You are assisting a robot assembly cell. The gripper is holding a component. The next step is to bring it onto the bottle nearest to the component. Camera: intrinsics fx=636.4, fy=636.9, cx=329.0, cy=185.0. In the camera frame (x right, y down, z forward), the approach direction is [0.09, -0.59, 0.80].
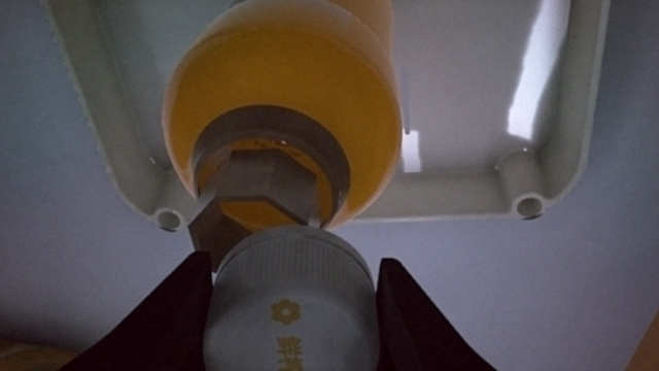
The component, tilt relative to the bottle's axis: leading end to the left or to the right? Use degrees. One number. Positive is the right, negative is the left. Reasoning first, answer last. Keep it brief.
Leading end at (294, 294)
10 mm back along its center line: (292, 326)
If it were straight, that would be at (287, 334)
The difference has a component of 3.2 px to the right
At about 5.51 px/mm, that's 3.2 / 5.51 = 0.6 mm
Its tail end leans asin(0.6 / 10) = 3° that way, so its leading end points to the left
=> -3
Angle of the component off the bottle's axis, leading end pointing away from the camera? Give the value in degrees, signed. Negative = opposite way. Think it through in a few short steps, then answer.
If it were straight, the component would be seen about 47° from end-on
It's seen about 34° from end-on
Its tail end leans 47 - 34 = 13° nearer to the camera, so its leading end points further from the camera
=> 13
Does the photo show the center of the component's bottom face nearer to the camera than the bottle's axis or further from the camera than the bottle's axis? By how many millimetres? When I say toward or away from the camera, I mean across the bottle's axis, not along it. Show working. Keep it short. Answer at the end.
Leading end at (294, 294), bottle at (251, 244)
Gap along the axis ≈ 6.6 mm
Pushed straight on, it lands at (298, 270)
Its miss has a component of 15.5 px further from the camera
Scale that way ≈ 3.63 px/mm
Offset = 15.5 / 3.63 = 4.3 mm
=> Further, 4.3 mm
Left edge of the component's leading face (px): (215, 279)
